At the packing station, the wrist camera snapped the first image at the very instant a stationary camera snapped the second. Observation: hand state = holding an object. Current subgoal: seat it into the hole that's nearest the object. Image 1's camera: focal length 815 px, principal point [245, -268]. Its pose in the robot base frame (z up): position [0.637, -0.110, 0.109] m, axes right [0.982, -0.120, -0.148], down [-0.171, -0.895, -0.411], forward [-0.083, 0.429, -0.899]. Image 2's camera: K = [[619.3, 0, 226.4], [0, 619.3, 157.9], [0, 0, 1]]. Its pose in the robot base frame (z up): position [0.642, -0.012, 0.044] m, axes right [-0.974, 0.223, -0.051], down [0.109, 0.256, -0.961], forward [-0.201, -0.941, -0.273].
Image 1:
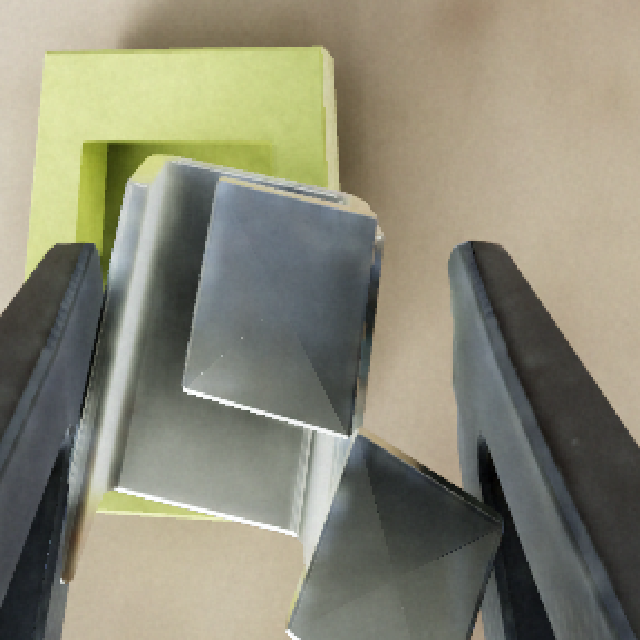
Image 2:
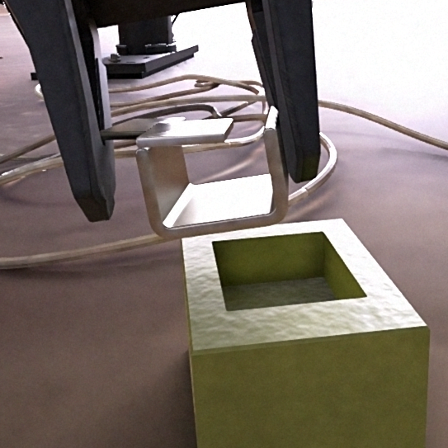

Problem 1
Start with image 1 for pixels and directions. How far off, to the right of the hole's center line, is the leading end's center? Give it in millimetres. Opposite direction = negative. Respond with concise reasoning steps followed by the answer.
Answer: Leading end at [232, 328], hole at [172, 282]
Gap along the axis ≈ 13.1 mm
Pushed straight in, it lands at [249, 303]
Its miss has a component of 77.4 px right
Scale that way ≈ 7.63 px/mm
Offset = 77.4 / 7.63 = 10.1 mm
Answer: +10.1
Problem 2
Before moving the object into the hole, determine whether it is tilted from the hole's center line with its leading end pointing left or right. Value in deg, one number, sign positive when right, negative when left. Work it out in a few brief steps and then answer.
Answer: Leading end at [232, 328]
20 mm back along its center line: [222, 410]
If it were straight, that would be at [197, 382]
The difference has a component of 25.0 px right
At about 10.87 px/mm, that's 25.0 / 10.87 = 2.3 mm
Its rear end leans asin(2.3 / 20) = 7° that way, so its leading end points left
Answer: -7
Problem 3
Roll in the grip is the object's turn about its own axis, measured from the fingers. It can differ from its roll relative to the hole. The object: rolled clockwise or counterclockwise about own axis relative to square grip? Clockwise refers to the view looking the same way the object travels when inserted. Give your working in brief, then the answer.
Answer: Across its leading end, its midline runs from [129, 304] to [338, 353]
Square in the fingers, that would run from [126, 325] to [339, 330]
So it's rolled about 10° clockwise
Answer: Clockwise
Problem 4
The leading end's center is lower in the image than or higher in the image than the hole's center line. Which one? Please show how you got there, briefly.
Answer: Leading end at [232, 328], hole at [172, 282]
Gap along the axis ≈ 13.1 mm
Pushed straight in, it lands at [249, 303]
Its miss has a component of 18.2 px toward the bottom of the picture
Scale that way ≈ 9.27 px/mm
Offset = 18.2 / 9.27 = 2.0 mm
Answer: Lower
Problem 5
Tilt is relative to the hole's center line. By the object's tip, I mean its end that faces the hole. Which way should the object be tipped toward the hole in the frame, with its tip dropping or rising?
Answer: dropping
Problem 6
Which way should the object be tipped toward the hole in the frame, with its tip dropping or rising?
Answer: dropping
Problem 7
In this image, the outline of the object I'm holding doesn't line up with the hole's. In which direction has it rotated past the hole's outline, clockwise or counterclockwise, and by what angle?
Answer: Clockwise, 11°.
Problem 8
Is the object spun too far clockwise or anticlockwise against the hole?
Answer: clockwise
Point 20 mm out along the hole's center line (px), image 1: [129, 318]
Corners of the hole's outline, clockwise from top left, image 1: [82, 140], [272, 140], [278, 449], [61, 438]
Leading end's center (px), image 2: [229, 209]
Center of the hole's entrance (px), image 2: [281, 266]
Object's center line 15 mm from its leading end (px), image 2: [216, 139]
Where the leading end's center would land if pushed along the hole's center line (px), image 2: [232, 266]
